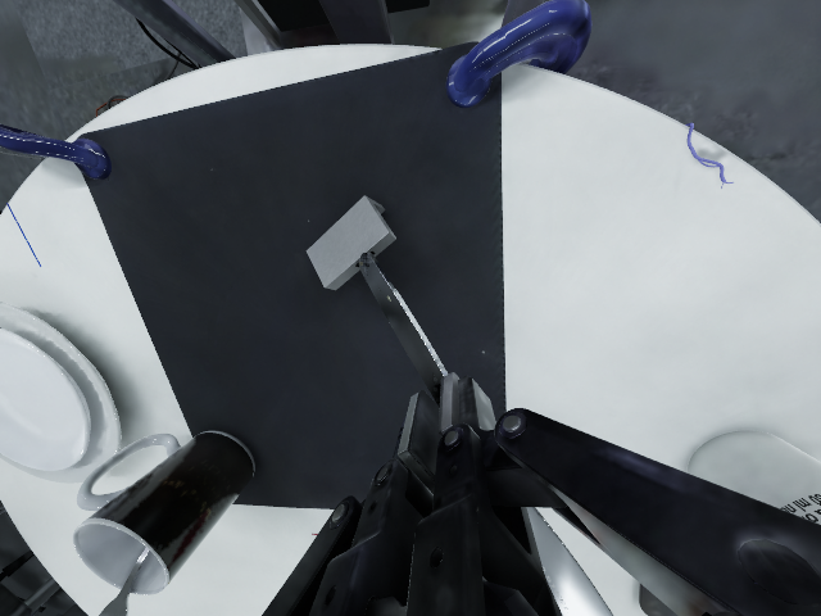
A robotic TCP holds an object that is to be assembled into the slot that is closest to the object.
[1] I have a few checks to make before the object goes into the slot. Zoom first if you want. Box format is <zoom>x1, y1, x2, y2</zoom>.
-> <zoom>300, 190, 430, 320</zoom>
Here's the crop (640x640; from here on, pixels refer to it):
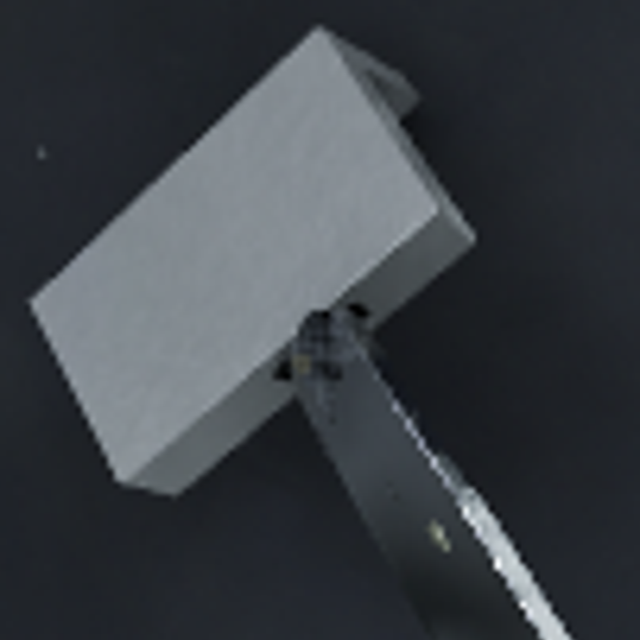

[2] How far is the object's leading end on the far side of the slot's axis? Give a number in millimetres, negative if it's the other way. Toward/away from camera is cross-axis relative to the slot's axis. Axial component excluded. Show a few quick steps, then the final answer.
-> Leading end at (309, 326), slot at (321, 343)
Gap along the axis ≈ 1.4 mm
Pushed straight in, it lands at (304, 318)
Its miss has a component of 30.0 px to the near side
Scale that way ≈ 4.5 px/mm
Offset = 30.0 / 4.5 = 6.7 mm
Answer: -6.7

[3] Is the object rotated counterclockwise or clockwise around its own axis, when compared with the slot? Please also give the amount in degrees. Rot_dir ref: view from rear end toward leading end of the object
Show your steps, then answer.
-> Across its leading end, its midline runs from (294, 352) to (325, 300)
Matched to the slot, that would run from (284, 349) to (335, 303)
So it's rolled about 23° counterclockwise
Answer: counterclockwise, 23 deg
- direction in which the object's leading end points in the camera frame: [-0.51, -0.80, 0.33]
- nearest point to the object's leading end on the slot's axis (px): (326, 351)
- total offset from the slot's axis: 6.7 mm
